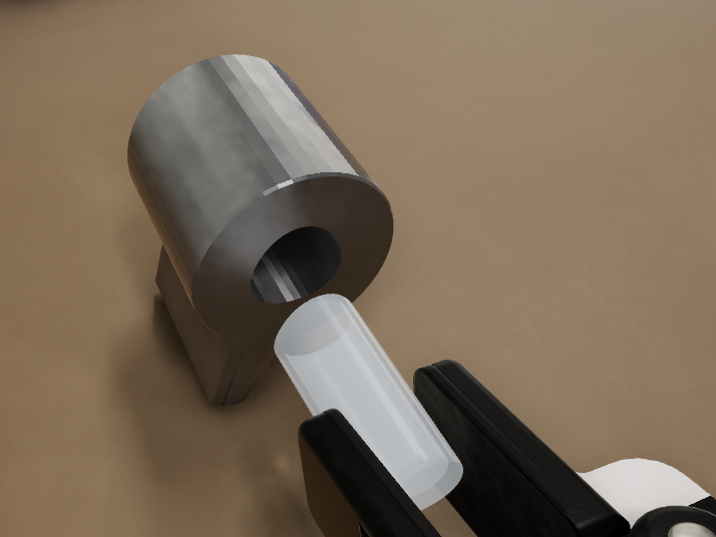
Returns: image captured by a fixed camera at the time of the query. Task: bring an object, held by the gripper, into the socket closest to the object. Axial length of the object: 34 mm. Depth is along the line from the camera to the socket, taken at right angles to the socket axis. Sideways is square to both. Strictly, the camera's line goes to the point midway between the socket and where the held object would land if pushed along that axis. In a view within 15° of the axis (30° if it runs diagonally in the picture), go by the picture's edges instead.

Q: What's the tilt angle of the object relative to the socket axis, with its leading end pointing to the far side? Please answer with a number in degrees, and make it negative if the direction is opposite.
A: 0
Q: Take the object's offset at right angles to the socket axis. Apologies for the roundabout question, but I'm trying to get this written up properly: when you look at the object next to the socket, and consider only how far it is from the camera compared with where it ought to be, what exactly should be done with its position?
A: Move it closer to the camera
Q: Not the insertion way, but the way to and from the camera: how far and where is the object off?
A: 1 mm too far from the camera
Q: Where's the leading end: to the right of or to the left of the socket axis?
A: Left
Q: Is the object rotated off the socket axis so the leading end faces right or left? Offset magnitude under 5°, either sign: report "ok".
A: ok
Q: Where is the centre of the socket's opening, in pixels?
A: [297, 267]
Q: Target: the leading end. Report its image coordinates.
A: [315, 328]
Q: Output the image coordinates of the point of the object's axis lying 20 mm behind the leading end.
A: [373, 417]
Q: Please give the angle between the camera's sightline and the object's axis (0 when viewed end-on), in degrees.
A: 55°
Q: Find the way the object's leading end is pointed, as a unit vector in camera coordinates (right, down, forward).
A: [-0.40, -0.70, 0.59]
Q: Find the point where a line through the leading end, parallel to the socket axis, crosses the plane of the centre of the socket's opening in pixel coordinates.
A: [285, 279]
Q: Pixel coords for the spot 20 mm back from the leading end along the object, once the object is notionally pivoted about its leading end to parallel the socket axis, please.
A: [370, 419]
